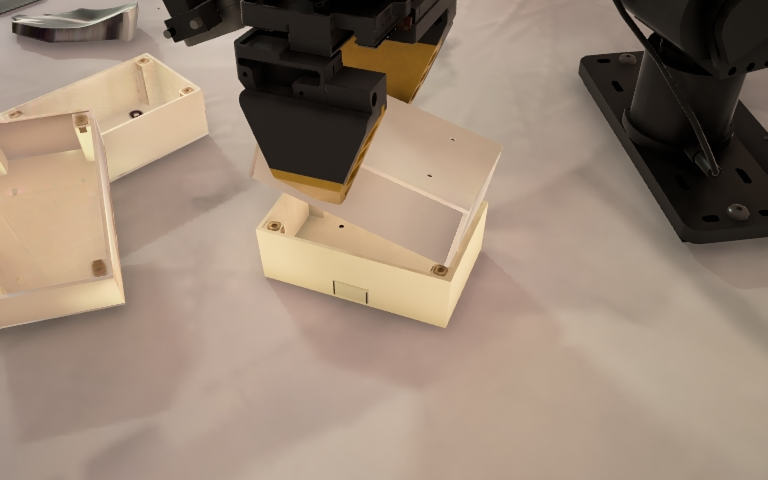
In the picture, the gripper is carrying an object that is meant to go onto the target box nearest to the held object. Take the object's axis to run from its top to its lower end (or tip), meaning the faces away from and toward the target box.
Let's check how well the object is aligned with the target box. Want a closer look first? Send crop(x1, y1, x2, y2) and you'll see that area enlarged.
crop(190, 60, 590, 460)
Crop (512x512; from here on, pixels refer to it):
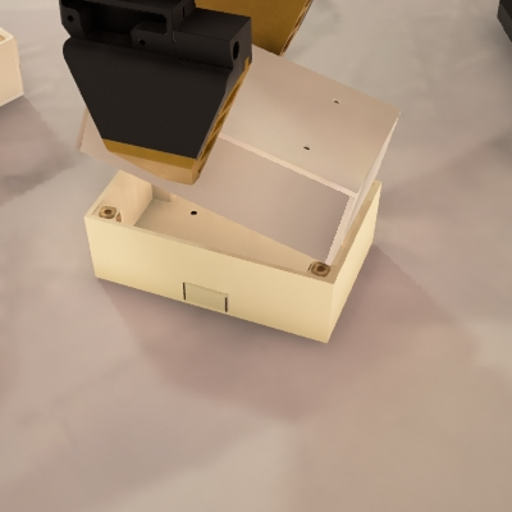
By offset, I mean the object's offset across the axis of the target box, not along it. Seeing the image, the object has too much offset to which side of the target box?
The left
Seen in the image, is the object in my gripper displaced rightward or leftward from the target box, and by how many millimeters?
Leftward, 1.2 mm
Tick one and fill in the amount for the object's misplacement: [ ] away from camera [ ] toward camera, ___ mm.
Toward camera, 3.1 mm
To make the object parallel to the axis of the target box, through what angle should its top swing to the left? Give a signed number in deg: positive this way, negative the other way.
15
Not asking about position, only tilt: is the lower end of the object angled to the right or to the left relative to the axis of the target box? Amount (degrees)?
Left, 15°
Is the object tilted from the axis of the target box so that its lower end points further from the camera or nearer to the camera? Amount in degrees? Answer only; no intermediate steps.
Nearer, 1°
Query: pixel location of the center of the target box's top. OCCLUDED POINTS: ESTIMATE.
(235, 198)
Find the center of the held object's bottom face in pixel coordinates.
(232, 163)
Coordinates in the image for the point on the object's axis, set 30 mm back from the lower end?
(250, 104)
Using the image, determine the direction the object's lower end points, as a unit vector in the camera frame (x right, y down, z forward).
[-0.25, 0.73, 0.64]
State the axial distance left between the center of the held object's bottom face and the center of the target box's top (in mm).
21.9 mm
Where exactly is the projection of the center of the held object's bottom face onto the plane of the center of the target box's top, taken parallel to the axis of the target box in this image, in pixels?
(232, 203)
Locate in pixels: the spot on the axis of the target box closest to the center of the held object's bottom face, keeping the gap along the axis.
(235, 158)
